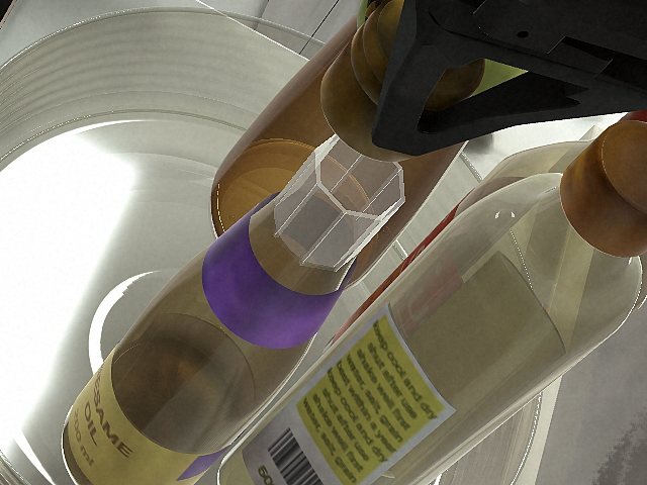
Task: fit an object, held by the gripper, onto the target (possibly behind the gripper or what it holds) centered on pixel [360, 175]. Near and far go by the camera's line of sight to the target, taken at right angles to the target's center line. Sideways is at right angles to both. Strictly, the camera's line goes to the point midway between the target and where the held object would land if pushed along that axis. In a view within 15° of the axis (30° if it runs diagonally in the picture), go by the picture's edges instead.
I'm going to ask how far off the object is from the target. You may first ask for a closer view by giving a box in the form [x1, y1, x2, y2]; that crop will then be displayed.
[180, 0, 540, 360]
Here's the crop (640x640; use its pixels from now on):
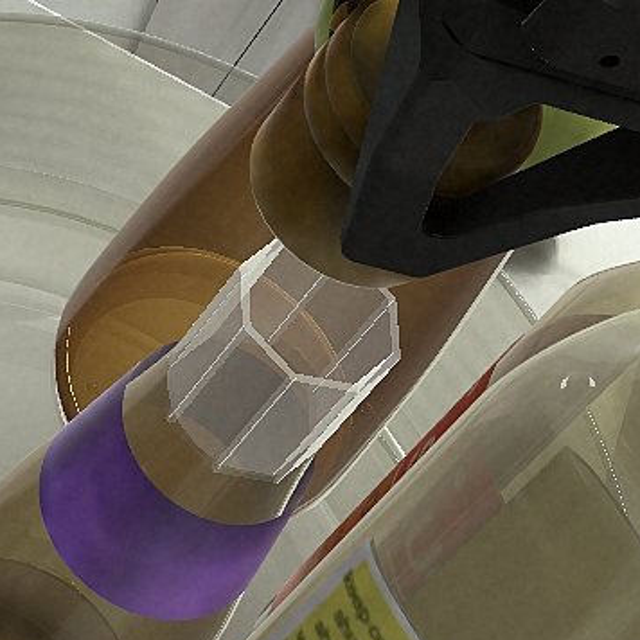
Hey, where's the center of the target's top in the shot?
(320, 312)
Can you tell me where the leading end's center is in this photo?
(347, 194)
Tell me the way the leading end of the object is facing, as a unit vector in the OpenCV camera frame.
[-0.41, 0.46, 0.79]
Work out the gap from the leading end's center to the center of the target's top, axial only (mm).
7.9
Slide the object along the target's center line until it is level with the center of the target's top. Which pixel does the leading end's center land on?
(325, 221)
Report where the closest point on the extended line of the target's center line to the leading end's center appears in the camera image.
(342, 286)
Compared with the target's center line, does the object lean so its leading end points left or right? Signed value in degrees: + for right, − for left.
-1
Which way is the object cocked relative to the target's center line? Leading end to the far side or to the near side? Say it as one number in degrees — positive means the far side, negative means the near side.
0
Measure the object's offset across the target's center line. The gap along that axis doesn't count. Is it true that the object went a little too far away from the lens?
Yes
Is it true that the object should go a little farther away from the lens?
No
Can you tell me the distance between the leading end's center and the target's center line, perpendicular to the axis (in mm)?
17.1
